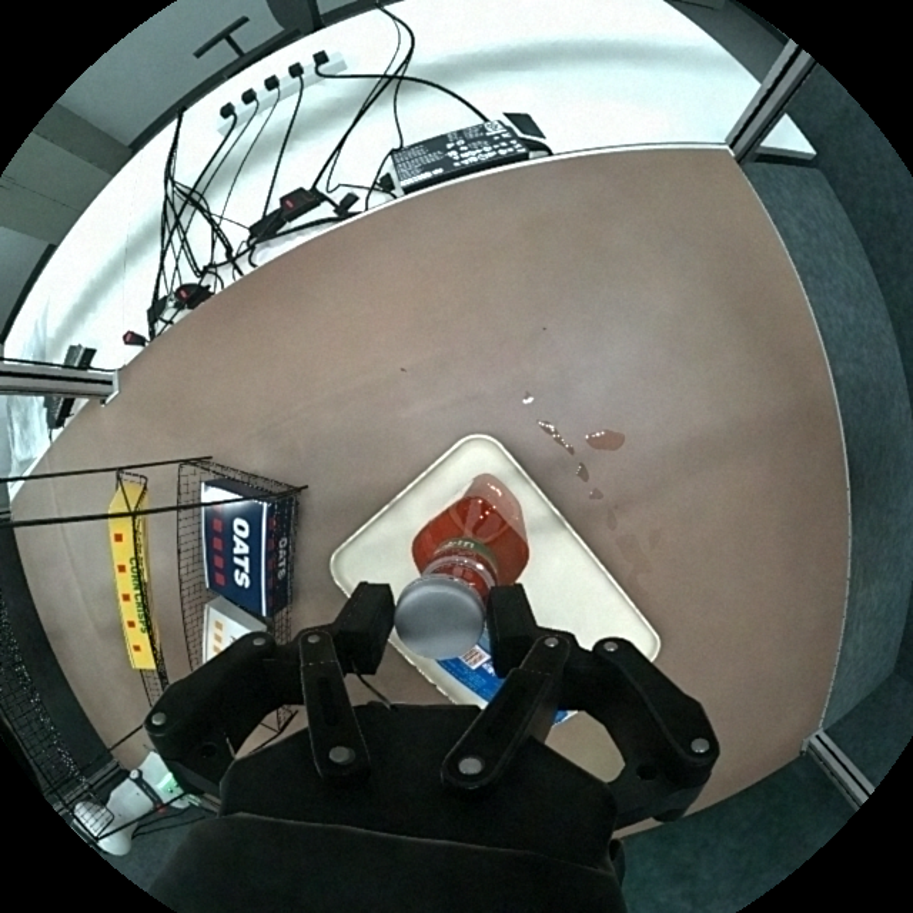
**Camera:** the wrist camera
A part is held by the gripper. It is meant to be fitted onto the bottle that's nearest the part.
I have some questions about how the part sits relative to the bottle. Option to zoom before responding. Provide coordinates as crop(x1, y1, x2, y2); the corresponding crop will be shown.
crop(340, 500, 510, 670)
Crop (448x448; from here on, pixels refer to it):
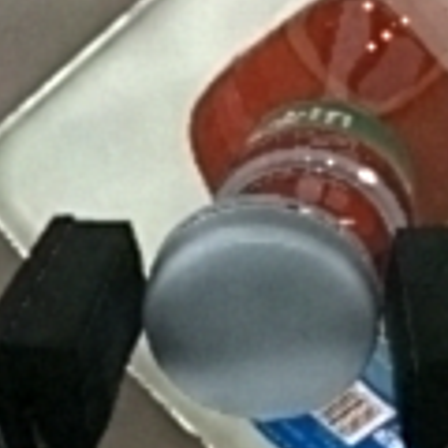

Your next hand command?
Swing the part's rear end 7° left, pivoting on its leading end. Shift the part 4.1 mm right and 0.9 mm away from the camera. Then guide it straight on.
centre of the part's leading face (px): (263, 297)
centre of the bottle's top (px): (296, 272)
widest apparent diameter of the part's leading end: 231 px
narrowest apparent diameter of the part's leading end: 194 px
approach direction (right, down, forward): [0.13, -0.05, 0.99]
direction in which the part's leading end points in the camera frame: [0.02, -0.10, 1.00]
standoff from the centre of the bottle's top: 15.2 mm
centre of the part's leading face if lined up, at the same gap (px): (284, 309)
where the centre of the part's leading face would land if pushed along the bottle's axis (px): (277, 261)
